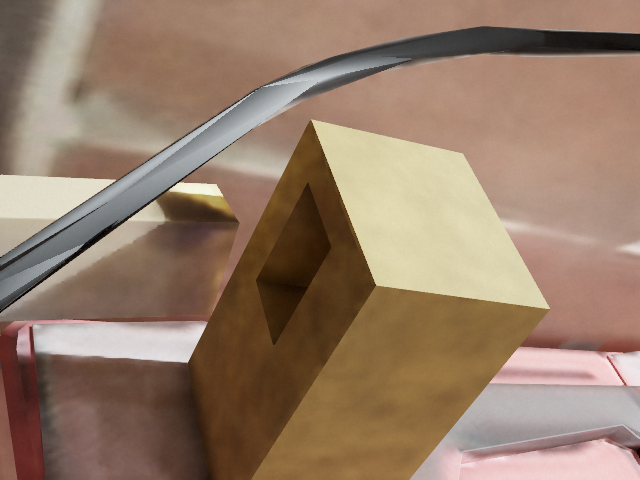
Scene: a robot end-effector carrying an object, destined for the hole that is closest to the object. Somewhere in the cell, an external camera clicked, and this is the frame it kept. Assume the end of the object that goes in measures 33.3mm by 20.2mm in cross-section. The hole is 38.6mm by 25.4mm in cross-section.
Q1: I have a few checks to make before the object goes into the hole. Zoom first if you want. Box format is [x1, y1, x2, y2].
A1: [0, 60, 390, 450]
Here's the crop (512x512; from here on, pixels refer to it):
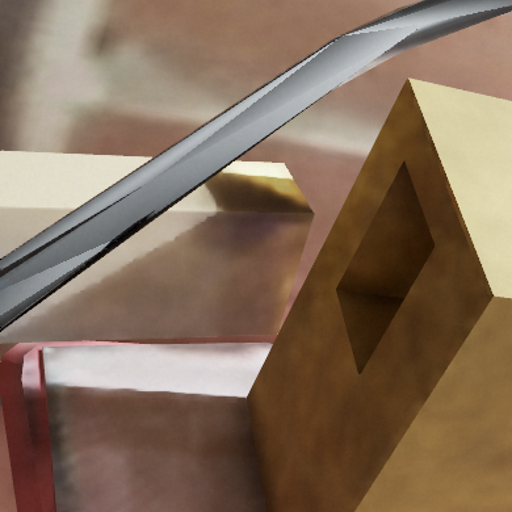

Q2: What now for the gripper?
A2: Tilt the object's rear end 7° up in the image and 3° away from the camera, pivoting on its leading end. Twist it 9° clockwise, as seen from its rear end. Move the object 28.1 mm towards the camera. Then slide it straight in.
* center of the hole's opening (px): (381, 269)
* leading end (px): (281, 250)
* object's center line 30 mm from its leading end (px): (149, 248)
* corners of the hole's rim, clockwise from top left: (404, 159), (435, 246), (359, 376), (335, 289)
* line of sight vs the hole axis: 65°
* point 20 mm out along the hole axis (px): (291, 256)
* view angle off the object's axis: 67°
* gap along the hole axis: 11.9 mm
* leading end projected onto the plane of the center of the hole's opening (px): (330, 257)
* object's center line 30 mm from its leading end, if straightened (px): (148, 231)
